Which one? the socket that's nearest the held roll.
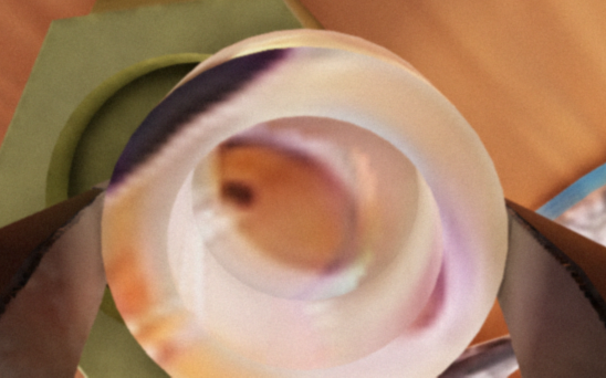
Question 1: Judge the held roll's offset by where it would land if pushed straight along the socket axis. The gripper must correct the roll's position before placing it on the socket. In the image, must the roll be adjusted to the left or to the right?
To the left
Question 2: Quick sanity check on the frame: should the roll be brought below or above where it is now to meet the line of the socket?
Below
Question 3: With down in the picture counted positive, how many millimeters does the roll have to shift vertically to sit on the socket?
1.0 mm
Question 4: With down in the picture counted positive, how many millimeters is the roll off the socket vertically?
-1.0 mm
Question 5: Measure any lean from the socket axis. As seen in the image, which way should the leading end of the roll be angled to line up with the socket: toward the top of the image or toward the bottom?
bottom
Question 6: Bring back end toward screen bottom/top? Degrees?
Toward screen top, 16.6°
